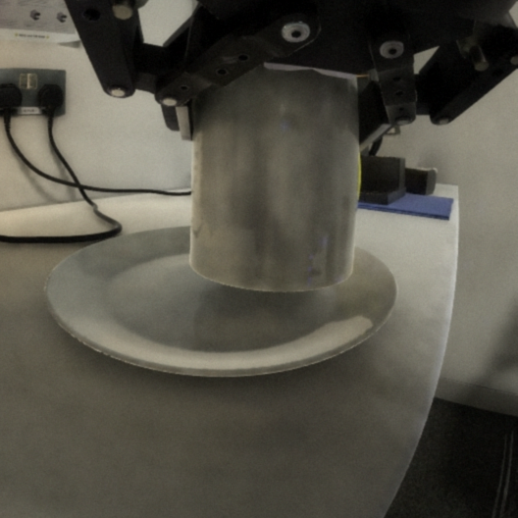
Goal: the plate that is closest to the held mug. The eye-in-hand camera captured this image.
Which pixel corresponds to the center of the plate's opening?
(221, 262)
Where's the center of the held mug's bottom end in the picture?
(271, 264)
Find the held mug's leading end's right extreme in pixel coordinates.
(348, 265)
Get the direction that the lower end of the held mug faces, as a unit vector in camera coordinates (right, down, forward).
[-0.02, 1.00, 0.08]
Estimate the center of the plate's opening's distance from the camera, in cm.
17.3 cm
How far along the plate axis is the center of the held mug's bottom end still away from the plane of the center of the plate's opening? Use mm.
3.9 mm
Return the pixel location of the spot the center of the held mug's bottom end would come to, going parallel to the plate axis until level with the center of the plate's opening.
(270, 271)
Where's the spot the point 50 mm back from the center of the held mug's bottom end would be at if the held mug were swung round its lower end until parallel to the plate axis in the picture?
(273, 164)
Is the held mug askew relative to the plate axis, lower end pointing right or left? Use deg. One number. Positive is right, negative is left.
-1
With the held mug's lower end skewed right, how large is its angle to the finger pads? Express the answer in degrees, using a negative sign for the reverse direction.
1
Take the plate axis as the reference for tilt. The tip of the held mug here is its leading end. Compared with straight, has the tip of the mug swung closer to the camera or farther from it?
closer
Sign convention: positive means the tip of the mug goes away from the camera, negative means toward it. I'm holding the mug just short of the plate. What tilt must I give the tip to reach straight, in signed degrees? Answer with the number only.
5
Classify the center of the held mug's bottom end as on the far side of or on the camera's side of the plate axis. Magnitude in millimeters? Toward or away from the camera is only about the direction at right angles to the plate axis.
Camera's side, 13.2 mm
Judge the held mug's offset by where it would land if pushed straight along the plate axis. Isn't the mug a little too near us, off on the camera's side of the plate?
Yes
